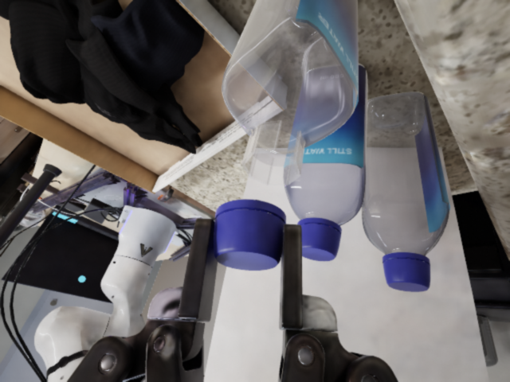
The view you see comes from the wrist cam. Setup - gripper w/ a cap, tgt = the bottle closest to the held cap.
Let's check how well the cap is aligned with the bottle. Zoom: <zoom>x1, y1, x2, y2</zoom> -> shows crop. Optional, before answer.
<zoom>170, 80, 350, 260</zoom>
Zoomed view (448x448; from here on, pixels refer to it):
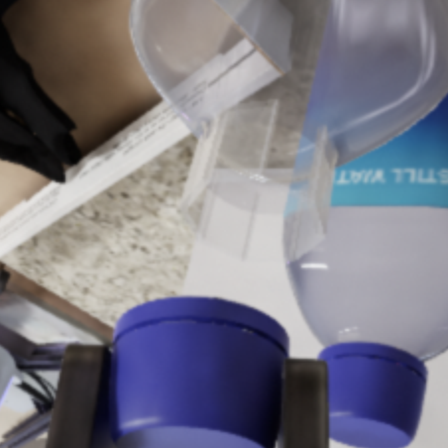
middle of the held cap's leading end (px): x=202, y=335
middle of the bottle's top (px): x=252, y=222
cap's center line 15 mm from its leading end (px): x=195, y=414
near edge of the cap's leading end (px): x=210, y=291
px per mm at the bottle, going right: 5.7
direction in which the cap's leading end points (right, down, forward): [0.07, -0.84, 0.53]
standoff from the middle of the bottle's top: 16.7 mm
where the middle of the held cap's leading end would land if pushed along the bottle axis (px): x=220, y=260
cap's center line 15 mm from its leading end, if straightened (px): x=183, y=413
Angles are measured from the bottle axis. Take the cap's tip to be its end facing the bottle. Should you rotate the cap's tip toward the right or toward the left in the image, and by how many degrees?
Toward the right, 8°
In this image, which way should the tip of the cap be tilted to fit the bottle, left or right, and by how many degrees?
Right, 8 degrees
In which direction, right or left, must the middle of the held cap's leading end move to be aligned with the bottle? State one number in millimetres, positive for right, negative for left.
4.2
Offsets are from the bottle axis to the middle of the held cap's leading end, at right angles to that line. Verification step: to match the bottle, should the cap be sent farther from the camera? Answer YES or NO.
NO
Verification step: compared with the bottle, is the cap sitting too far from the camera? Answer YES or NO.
YES
